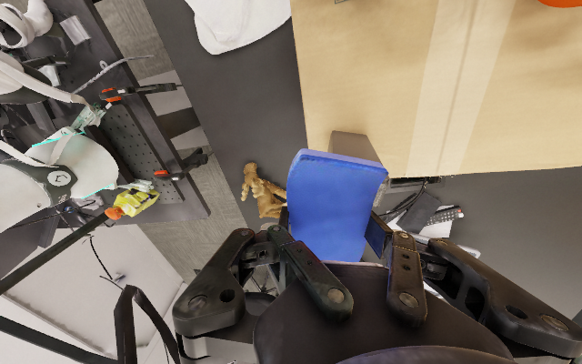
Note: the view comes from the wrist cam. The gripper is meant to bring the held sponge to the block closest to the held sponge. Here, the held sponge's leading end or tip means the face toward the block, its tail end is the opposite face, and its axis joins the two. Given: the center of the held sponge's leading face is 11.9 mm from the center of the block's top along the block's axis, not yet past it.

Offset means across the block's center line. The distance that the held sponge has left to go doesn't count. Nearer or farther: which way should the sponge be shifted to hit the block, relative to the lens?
Nearer
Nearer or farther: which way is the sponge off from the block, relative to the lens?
Farther
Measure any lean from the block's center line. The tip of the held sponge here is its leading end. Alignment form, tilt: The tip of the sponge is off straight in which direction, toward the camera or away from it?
The tip is off straight by 2° away from the camera.
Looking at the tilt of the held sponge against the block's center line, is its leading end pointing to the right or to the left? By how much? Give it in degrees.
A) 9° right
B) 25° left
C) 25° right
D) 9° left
D
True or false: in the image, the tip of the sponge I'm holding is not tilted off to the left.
False
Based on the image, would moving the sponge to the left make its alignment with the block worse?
Yes
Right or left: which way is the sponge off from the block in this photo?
It's off to the left.
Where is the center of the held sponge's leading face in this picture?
(325, 211)
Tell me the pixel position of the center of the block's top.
(356, 190)
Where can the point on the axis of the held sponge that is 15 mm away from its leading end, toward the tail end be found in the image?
(328, 222)
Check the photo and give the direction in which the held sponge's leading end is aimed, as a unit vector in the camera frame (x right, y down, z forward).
[0.04, -0.46, 0.89]
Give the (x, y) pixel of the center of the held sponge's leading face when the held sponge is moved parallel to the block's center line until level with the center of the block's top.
(326, 203)
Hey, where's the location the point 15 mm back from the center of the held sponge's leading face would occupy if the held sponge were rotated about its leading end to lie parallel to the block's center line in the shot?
(325, 222)
